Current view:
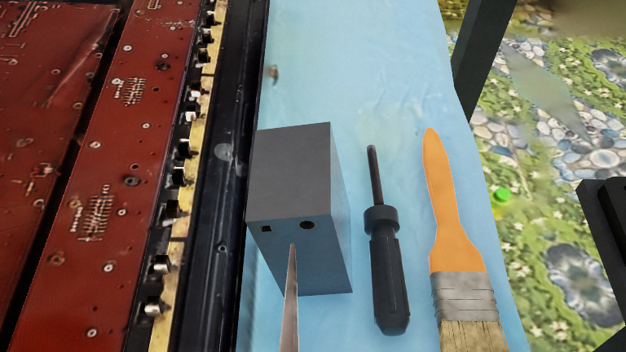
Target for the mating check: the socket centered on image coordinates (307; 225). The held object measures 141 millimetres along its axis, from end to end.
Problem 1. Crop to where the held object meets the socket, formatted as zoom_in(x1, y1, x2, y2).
zoom_in(220, 170, 380, 330)
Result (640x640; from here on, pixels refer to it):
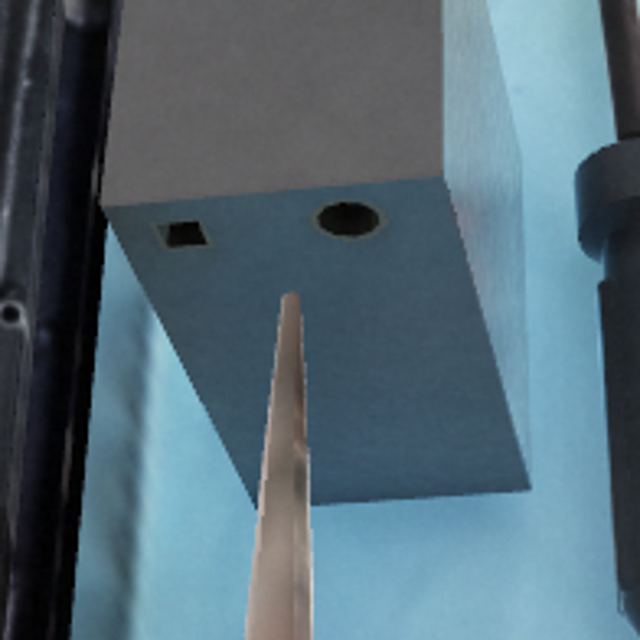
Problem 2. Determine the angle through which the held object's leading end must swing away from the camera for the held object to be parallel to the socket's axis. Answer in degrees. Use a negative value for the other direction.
-12.0
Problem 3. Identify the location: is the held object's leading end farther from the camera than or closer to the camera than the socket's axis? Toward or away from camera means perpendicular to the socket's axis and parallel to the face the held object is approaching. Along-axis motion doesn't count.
closer
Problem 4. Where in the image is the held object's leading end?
(291, 298)
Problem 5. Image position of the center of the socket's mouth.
(348, 219)
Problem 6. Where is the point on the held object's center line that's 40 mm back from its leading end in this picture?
(279, 620)
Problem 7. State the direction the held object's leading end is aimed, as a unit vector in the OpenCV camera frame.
[0.00, -0.63, 0.77]
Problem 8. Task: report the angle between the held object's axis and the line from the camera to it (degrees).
46.8°
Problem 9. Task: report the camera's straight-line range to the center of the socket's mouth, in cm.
23.5 cm
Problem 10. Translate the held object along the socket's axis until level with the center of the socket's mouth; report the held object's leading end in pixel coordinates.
(296, 199)
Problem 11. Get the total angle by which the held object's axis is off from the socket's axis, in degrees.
12.0°
